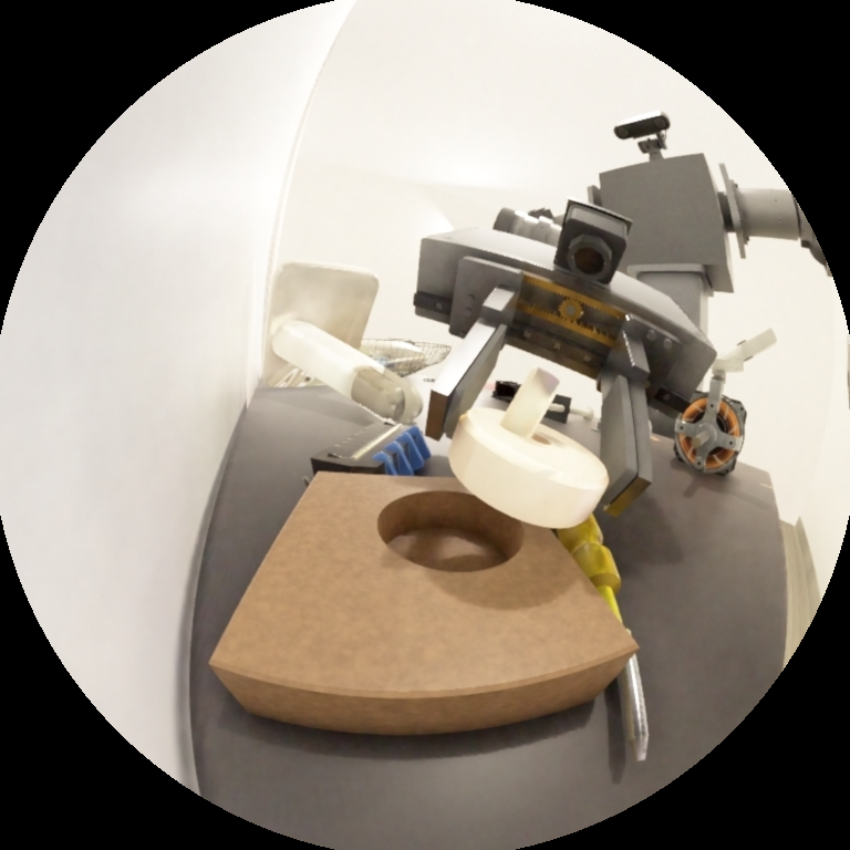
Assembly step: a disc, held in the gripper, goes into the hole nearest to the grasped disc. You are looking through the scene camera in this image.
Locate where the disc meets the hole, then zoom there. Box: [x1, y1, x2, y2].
[340, 220, 840, 720]
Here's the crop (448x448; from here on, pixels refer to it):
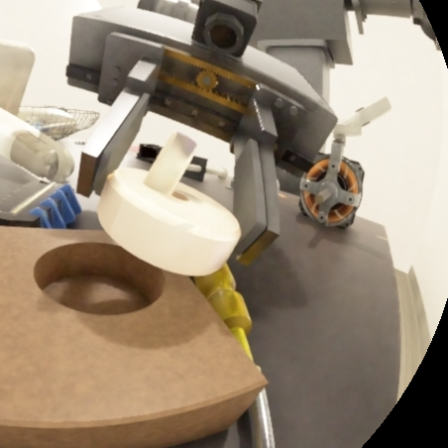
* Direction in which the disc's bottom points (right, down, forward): [-0.29, 0.90, 0.32]
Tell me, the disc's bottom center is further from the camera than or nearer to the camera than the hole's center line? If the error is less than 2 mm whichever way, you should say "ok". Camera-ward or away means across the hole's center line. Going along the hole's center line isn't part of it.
ok
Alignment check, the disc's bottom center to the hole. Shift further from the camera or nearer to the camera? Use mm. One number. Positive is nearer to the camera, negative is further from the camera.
-0.5
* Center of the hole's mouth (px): x=100, y=271
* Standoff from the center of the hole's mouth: 16.4 mm
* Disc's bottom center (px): x=161, y=233
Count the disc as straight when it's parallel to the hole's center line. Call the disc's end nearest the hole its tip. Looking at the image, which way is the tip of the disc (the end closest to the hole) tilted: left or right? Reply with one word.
left
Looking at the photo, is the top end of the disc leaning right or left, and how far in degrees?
Right, 14°
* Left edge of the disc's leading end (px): x=96, y=208
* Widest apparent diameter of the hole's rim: 133 px
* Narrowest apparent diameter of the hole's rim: 72 px
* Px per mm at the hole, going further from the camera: 1.7
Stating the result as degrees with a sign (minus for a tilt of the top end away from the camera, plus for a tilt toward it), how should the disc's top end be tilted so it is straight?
-2°
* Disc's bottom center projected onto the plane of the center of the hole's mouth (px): x=151, y=280
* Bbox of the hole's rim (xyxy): [33, 242, 165, 314]
